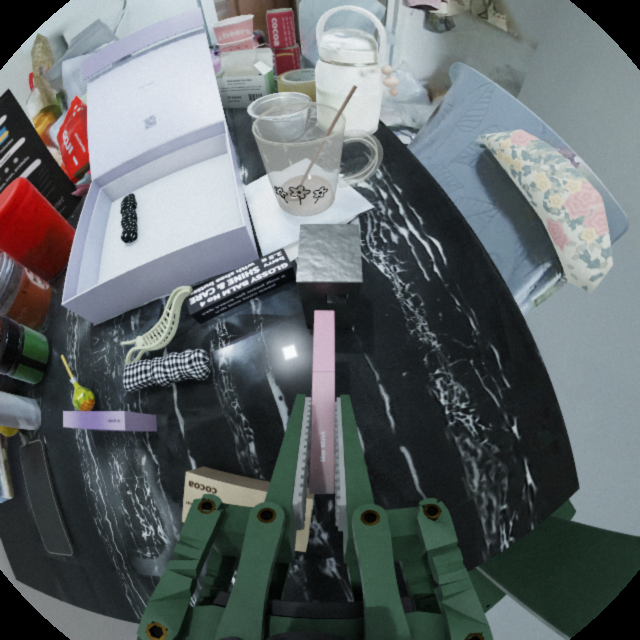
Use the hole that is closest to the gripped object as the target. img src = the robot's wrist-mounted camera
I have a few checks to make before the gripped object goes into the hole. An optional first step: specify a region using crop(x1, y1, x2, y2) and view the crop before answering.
crop(270, 240, 410, 380)
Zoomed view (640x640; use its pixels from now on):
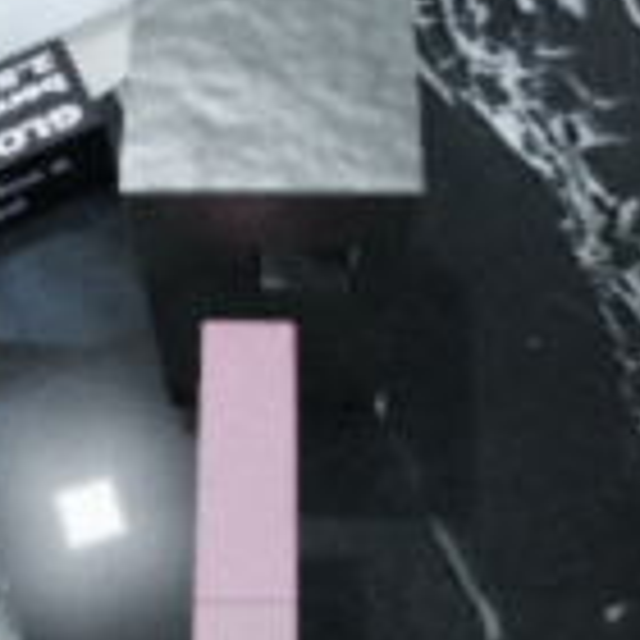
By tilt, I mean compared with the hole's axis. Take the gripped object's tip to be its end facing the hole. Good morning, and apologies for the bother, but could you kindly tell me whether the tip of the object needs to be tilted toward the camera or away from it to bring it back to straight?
Toward
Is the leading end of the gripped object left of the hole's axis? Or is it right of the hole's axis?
left
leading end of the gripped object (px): (248, 344)
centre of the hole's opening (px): (304, 268)
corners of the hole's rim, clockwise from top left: (254, 246), (356, 247), (351, 289), (255, 288)
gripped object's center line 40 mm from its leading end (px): (245, 601)
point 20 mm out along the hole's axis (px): (304, 393)
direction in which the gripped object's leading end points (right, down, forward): [0.02, -0.85, 0.52]
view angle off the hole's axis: 64.9°
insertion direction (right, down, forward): [0.02, -0.93, 0.35]
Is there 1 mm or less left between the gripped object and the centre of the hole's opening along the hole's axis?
no
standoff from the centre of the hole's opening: 12.5 mm
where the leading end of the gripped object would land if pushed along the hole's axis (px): (249, 267)
